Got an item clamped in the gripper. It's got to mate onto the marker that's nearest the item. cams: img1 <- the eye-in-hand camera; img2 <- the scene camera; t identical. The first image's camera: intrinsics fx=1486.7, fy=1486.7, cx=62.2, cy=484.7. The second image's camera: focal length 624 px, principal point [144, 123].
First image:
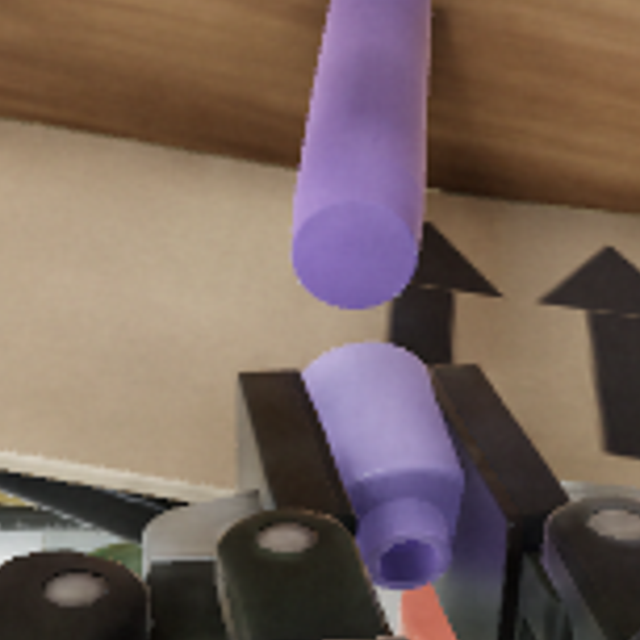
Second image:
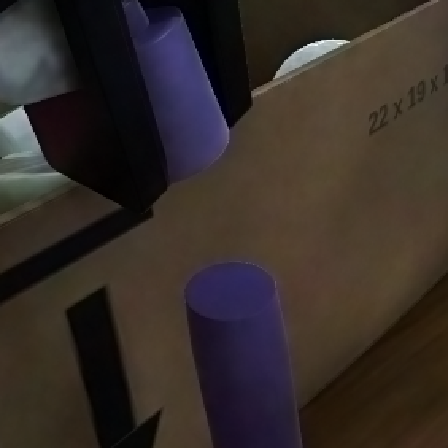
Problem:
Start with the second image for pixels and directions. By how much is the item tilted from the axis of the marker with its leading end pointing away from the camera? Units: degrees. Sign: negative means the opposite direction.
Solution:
5
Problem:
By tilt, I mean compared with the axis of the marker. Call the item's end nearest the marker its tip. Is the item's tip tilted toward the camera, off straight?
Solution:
No.
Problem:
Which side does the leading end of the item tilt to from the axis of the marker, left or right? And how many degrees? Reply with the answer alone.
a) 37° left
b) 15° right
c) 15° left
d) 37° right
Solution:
b
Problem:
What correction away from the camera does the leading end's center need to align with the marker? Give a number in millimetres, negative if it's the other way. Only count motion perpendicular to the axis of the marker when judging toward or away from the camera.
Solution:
0.0
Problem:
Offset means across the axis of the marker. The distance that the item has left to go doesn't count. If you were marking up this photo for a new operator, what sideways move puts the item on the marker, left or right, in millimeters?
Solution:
Right, 3.9 mm
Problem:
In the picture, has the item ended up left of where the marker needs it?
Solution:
Yes
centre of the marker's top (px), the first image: [353, 256]
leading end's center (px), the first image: [359, 393]
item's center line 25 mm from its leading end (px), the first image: [402, 558]
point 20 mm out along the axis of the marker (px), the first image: [340, 341]
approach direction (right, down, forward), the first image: [0.22, -0.60, 0.76]
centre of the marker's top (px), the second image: [229, 288]
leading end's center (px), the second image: [182, 153]
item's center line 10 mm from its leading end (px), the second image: [155, 100]
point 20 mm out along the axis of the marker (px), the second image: [213, 185]
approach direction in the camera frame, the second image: [0.18, 0.91, 0.38]
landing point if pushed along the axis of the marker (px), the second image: [207, 291]
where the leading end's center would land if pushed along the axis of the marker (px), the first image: [374, 276]
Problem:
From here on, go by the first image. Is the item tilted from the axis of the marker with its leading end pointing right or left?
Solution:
left
